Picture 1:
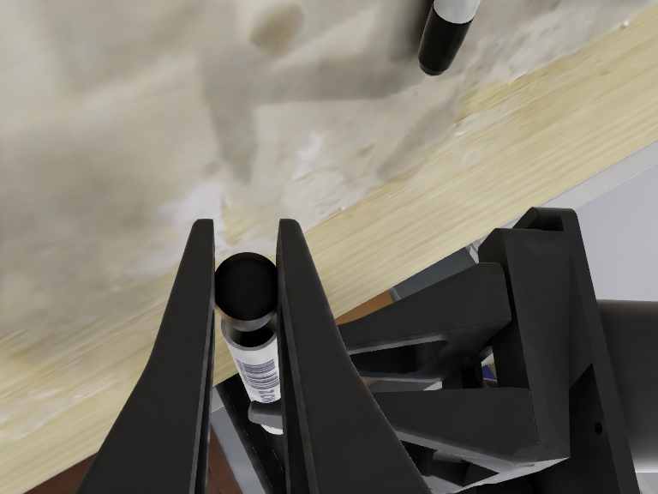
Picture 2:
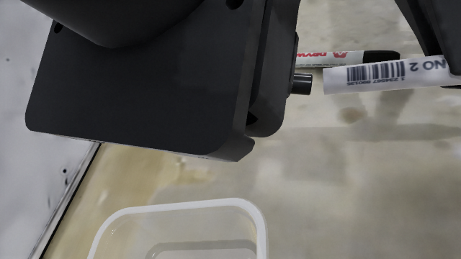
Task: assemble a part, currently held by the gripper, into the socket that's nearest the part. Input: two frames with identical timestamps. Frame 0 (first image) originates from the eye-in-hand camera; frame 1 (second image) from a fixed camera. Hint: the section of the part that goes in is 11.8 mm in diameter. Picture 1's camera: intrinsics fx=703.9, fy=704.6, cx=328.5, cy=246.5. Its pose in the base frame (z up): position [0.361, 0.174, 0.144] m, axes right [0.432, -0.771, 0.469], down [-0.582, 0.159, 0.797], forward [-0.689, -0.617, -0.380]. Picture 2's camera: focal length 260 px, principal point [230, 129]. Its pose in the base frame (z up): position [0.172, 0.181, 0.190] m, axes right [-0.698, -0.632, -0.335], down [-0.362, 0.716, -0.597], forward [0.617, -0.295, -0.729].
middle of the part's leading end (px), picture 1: [247, 305]
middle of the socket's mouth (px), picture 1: [251, 321]
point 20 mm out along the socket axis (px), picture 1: [241, 289]
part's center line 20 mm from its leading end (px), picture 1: [247, 289]
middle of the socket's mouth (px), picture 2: [323, 82]
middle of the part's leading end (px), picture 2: [311, 84]
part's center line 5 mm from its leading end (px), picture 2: [301, 84]
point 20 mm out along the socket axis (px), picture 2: [286, 85]
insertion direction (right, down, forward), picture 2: [0.92, -0.03, -0.39]
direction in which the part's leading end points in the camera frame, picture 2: [0.97, 0.11, -0.22]
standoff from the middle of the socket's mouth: 7 mm
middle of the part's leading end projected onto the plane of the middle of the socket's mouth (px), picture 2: [324, 83]
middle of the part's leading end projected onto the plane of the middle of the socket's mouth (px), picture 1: [250, 315]

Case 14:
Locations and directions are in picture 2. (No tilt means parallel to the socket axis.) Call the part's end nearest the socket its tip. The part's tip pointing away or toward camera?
away

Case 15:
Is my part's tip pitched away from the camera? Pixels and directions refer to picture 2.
Yes.

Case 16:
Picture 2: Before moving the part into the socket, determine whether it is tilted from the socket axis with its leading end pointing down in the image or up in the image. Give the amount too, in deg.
down, 10°

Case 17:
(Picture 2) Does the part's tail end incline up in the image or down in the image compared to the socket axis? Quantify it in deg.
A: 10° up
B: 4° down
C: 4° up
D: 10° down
A

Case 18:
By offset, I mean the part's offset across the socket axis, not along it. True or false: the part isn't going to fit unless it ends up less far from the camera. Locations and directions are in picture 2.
True

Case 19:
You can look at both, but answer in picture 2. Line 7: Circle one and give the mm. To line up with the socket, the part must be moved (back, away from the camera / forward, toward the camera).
Forward, toward the camera, 1 mm
